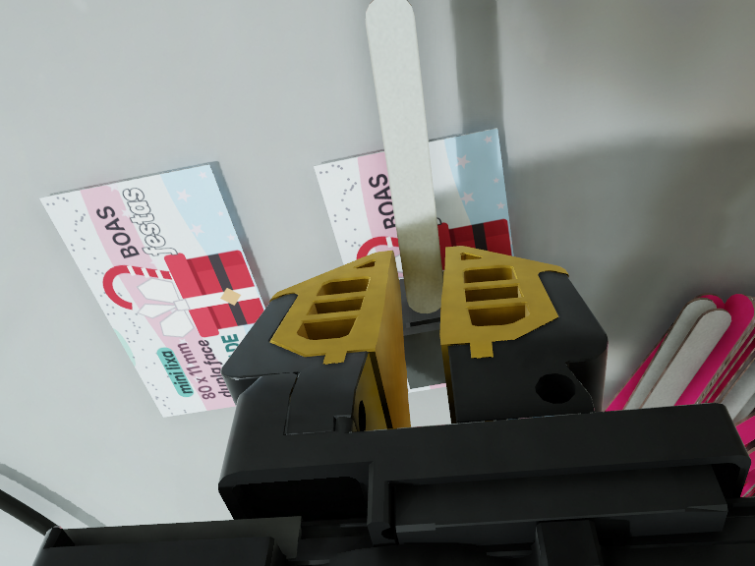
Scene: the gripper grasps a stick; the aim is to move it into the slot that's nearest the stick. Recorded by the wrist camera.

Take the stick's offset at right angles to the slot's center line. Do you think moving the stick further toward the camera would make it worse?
Yes
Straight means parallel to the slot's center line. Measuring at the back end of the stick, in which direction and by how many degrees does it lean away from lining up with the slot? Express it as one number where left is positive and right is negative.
-4.3°
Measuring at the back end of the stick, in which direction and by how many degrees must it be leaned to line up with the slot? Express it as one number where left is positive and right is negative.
+4.3°
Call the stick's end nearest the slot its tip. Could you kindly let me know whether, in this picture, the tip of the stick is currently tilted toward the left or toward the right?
The tip is tilted toward the left.
